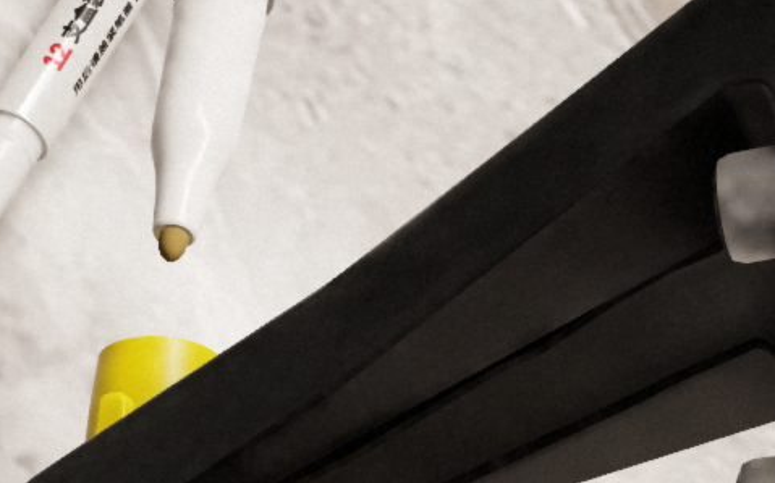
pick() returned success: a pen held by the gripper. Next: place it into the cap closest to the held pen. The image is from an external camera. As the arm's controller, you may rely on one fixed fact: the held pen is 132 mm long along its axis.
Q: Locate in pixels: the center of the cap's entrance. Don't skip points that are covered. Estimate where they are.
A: (160, 361)
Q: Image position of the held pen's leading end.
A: (169, 260)
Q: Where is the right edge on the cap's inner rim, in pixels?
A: (216, 365)
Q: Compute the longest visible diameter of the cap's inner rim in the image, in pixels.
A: 110 px
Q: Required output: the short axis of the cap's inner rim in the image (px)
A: 45 px
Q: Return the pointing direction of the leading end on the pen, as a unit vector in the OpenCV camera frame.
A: [-0.21, 0.85, -0.49]
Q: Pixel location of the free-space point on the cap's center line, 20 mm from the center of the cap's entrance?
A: (176, 157)
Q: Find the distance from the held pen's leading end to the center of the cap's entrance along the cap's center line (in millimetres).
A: 9.8 mm
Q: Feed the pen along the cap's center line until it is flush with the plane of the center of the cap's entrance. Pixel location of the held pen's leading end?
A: (161, 362)
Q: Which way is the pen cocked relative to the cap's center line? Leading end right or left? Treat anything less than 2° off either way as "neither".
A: left
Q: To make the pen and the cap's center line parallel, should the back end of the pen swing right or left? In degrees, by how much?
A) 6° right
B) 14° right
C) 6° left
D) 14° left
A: C
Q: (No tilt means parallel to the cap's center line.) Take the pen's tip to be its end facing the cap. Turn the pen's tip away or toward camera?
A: away
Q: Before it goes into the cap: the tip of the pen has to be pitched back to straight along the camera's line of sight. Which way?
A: Away from the lens
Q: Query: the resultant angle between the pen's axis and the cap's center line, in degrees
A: 12°
